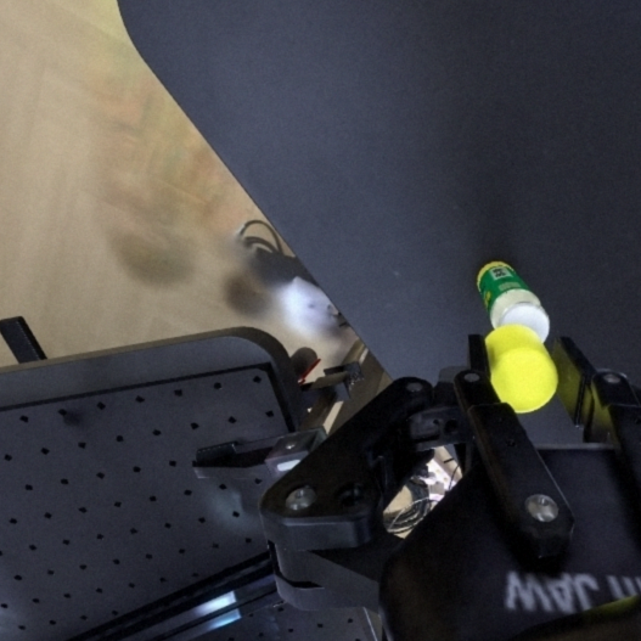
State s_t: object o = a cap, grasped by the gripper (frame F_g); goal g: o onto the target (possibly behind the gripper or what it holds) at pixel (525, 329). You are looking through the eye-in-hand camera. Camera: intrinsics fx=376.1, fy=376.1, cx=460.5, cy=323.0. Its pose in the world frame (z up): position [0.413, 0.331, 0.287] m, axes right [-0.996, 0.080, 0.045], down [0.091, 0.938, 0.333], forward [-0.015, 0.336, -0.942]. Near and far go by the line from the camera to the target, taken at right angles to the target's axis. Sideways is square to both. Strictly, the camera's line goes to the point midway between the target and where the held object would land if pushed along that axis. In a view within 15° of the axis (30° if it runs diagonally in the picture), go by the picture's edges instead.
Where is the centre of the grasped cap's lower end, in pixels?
(511, 353)
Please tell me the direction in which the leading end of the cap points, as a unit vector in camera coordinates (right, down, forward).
[-0.03, -0.34, 0.94]
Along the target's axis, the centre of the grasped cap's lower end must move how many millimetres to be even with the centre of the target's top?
10.0 mm
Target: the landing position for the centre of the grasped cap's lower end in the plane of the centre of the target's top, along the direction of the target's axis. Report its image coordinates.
(508, 345)
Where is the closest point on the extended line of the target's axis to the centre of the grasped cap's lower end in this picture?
(529, 336)
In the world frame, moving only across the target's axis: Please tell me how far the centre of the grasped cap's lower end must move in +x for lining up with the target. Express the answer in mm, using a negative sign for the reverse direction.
-9.0
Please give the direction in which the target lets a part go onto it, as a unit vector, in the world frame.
[0.00, 0.00, -1.00]
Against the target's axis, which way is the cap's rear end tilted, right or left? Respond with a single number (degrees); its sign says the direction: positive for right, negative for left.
-1.3
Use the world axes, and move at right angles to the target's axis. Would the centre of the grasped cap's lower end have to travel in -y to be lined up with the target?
yes
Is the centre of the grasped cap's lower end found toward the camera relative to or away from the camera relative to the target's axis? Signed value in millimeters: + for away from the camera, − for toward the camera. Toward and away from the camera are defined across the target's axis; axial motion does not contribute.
4.0
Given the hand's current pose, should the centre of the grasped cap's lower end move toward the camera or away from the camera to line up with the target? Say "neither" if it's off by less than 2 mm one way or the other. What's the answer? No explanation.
toward
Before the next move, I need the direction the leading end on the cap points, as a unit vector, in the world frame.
[-0.02, -0.01, -1.00]
